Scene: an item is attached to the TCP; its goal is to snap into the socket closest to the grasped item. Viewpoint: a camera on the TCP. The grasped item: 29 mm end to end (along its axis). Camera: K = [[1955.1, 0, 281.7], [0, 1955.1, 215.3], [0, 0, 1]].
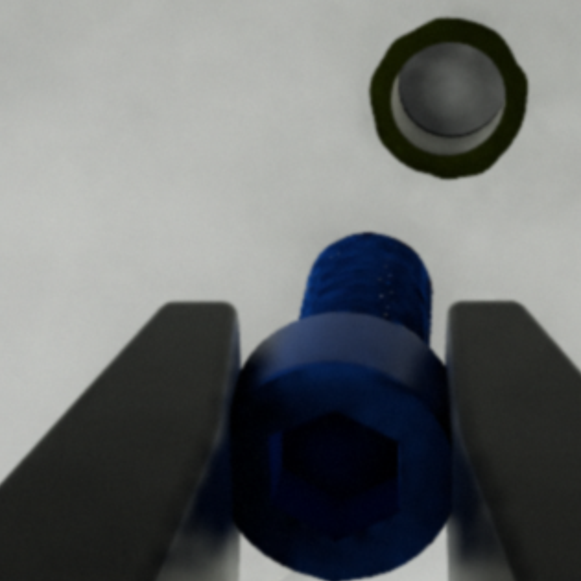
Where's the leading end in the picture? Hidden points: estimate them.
[370, 288]

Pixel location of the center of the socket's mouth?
[448, 99]

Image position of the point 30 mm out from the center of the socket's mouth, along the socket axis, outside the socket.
[428, 172]

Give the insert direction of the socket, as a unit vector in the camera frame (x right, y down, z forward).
[0.12, -0.21, 0.97]

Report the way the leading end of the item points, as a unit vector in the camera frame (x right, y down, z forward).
[0.10, -0.32, 0.94]

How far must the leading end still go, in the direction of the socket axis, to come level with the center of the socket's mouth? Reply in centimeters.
Unclear from nearly end-on: probably 2.20 to 3.90 cm. A side view would settle it.

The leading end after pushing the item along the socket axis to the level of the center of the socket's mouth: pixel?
[396, 205]

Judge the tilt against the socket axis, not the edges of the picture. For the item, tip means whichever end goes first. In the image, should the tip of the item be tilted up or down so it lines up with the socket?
down

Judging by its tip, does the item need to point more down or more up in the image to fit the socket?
down

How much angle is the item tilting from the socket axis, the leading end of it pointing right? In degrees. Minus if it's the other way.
-1.1

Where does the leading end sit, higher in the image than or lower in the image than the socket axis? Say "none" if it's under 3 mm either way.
lower

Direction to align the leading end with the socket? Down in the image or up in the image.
up
